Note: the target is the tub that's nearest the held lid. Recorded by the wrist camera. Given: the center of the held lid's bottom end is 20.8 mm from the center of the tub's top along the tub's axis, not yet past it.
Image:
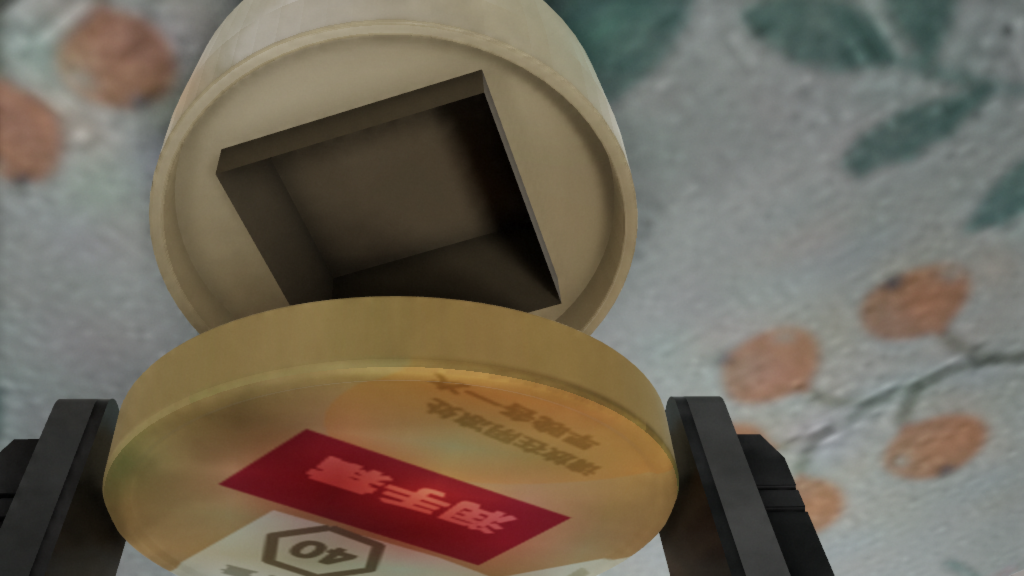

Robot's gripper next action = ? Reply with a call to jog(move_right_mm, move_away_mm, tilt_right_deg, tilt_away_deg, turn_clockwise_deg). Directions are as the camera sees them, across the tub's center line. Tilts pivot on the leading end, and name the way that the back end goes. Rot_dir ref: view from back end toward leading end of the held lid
jog(-0.5, -19.8, 0, -15, 0)

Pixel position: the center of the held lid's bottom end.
[398, 449]

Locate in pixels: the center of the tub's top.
[397, 243]

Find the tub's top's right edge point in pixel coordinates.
[638, 248]

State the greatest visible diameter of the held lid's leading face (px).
549 px

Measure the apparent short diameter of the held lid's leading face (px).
262 px

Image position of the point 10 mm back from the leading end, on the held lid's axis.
[397, 517]

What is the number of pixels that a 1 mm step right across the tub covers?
7.1

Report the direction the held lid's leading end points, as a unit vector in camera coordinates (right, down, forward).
[-0.05, -0.81, 0.58]

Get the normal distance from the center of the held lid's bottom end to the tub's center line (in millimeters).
19.8 mm
